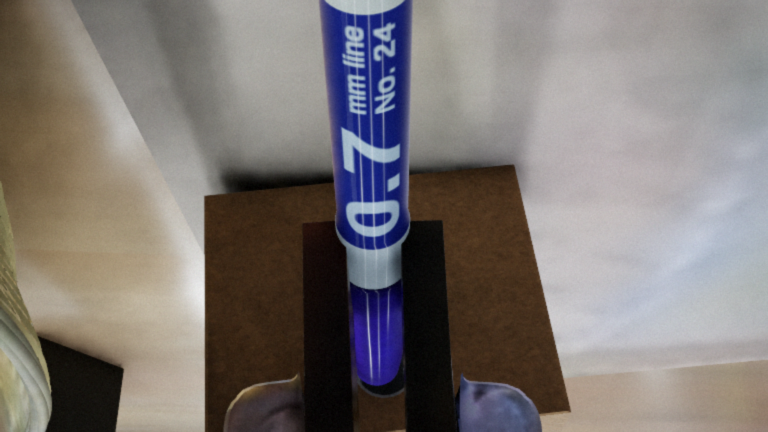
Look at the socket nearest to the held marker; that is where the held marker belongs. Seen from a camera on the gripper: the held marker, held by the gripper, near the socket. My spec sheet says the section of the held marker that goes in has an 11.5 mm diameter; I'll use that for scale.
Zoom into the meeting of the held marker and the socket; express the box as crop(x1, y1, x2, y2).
crop(260, 192, 500, 432)
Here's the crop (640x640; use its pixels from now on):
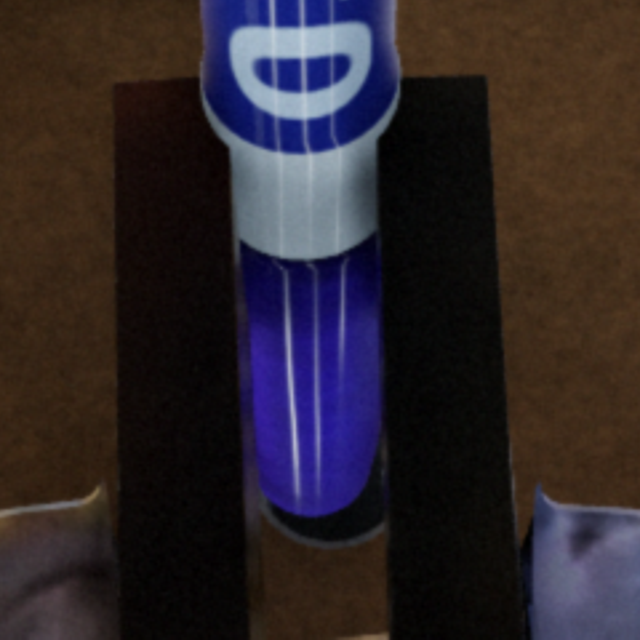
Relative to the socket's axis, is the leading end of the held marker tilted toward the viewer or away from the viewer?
Toward
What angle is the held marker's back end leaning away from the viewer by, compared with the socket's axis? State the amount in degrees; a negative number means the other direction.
3
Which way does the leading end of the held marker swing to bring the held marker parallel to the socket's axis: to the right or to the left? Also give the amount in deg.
1 degree right
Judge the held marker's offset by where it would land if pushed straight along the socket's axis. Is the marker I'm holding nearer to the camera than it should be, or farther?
It's nearer than it should be.
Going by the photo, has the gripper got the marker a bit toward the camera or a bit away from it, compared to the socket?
A bit toward the camera, 5.9 mm.
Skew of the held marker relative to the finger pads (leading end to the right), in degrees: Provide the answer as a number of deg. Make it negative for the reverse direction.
-1
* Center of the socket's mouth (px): (331, 469)
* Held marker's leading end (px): (312, 461)
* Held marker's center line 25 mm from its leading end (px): (307, 315)
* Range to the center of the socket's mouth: 20.4 cm
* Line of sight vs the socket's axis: 21 degrees
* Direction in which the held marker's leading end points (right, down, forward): [0.01, 0.56, 0.83]
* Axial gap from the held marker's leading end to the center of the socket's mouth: 1.75 cm
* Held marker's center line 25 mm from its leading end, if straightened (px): (303, 331)
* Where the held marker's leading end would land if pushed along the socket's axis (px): (317, 535)
